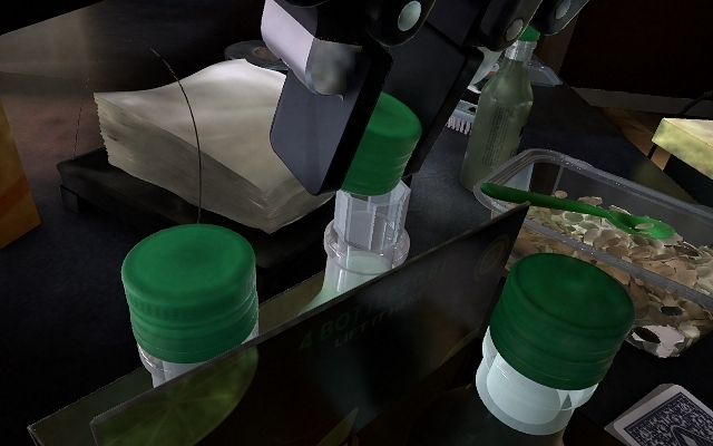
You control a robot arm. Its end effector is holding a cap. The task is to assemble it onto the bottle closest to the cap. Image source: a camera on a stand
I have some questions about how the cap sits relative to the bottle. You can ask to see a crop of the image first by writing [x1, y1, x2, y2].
[260, 70, 460, 270]
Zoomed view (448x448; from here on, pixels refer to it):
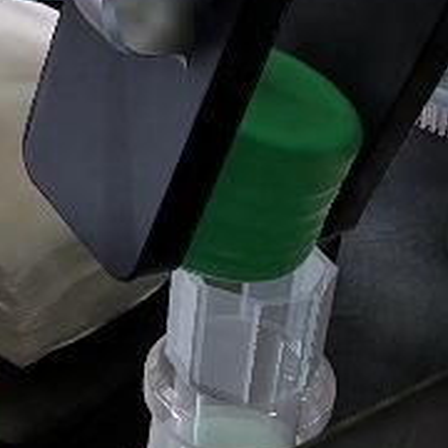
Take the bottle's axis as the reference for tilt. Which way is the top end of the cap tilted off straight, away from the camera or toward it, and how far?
Toward the camera, 6 degrees
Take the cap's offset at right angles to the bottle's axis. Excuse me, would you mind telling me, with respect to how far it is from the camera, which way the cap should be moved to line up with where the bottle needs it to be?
Farther from the camera
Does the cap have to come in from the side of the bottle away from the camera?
No
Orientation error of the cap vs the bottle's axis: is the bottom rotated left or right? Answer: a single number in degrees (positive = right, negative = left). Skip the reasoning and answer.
-14
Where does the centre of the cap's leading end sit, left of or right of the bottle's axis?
left
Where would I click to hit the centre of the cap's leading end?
[205, 219]
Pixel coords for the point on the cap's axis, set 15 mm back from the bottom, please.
[250, 110]
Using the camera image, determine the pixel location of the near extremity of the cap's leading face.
[193, 281]
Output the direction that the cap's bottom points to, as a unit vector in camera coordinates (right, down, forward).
[-0.33, 0.71, 0.62]
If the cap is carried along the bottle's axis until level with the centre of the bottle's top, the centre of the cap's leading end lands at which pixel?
[201, 263]
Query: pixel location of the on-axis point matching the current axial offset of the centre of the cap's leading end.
[261, 219]
